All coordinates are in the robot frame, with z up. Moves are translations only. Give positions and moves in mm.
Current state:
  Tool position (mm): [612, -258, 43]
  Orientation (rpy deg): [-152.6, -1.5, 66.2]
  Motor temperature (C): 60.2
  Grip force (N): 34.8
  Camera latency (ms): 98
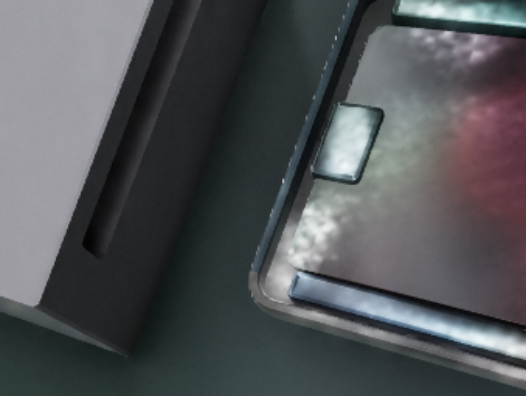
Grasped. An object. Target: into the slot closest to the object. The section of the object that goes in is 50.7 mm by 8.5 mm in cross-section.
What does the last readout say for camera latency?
98 ms

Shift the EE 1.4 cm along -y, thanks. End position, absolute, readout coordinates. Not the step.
[612, -272, 43]
